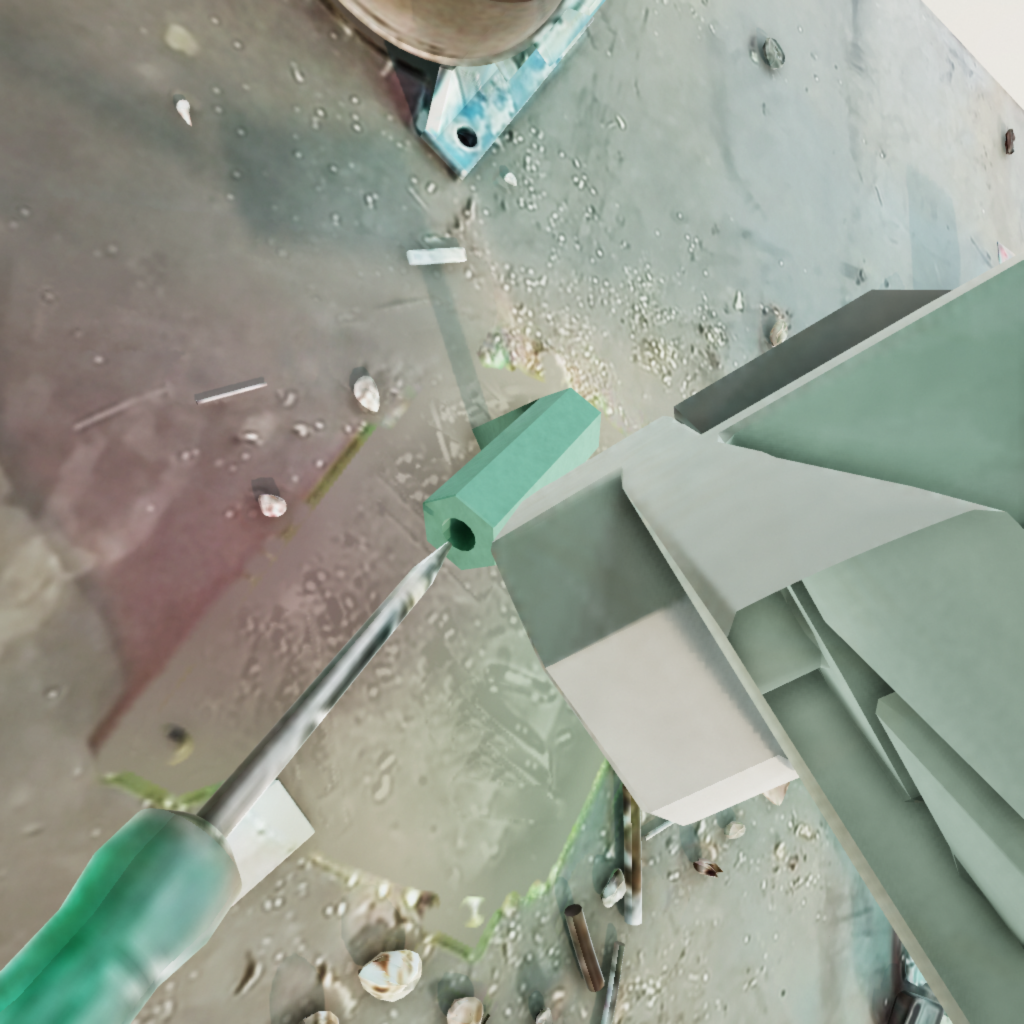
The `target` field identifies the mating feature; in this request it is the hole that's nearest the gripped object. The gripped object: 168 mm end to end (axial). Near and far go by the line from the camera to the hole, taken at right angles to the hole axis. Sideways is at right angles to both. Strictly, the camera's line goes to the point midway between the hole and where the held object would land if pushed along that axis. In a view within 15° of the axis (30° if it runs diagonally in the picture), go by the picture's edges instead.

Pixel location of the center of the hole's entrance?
[458, 534]
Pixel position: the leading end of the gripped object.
[448, 544]
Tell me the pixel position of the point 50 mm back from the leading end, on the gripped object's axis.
[329, 686]
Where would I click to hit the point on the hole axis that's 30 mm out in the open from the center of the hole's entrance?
[379, 614]
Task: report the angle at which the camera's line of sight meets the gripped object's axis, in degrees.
39 degrees
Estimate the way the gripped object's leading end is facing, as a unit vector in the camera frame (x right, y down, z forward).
[0.33, -0.45, 0.83]
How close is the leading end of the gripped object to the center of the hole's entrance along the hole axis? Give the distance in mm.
4.0 mm
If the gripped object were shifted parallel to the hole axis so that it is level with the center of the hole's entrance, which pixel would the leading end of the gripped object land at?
[458, 535]
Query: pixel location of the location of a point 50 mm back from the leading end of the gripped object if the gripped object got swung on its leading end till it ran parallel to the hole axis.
[296, 699]
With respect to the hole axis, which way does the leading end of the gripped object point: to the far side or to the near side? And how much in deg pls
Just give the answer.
Far side, 13 degrees
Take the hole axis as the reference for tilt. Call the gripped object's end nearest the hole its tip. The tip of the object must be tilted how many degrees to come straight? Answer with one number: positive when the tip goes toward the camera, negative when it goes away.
+13°
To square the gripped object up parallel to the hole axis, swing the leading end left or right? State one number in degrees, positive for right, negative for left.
3
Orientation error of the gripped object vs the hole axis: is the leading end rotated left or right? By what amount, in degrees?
Left, 3 degrees
